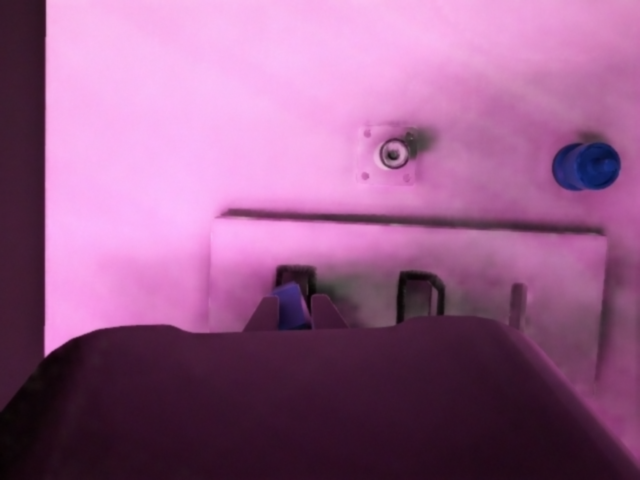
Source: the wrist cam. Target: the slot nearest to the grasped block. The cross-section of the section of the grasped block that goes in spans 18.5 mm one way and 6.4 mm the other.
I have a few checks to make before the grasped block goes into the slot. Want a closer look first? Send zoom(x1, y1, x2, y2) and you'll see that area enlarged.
zoom(210, 230, 360, 380)
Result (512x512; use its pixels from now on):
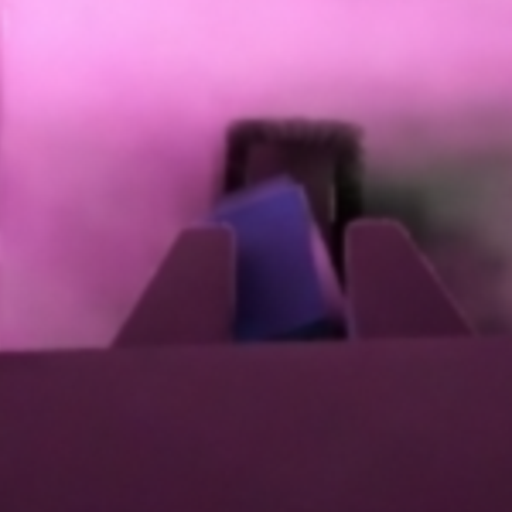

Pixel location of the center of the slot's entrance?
(287, 257)

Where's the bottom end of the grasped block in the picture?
(290, 282)

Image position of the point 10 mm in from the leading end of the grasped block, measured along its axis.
(291, 322)

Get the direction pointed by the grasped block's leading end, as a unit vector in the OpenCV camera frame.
[-0.04, -0.20, 0.98]

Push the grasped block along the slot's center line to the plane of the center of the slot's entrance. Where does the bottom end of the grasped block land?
(291, 278)

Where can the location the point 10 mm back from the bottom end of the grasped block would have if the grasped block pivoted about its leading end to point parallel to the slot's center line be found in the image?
(289, 310)

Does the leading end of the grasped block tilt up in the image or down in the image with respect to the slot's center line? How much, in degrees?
up, 6°

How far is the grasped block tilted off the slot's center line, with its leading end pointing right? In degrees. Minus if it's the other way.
-1

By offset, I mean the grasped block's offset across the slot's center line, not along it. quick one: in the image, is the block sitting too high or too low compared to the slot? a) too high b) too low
b

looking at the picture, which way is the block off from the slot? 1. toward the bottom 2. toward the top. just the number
1

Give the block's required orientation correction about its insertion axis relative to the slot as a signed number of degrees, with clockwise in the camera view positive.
23°

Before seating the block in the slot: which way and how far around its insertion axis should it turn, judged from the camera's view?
clockwise 23°

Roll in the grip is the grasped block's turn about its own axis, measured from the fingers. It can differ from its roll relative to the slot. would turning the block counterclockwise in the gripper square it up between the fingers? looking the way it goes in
no

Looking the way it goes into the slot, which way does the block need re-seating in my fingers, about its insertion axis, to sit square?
Clockwise
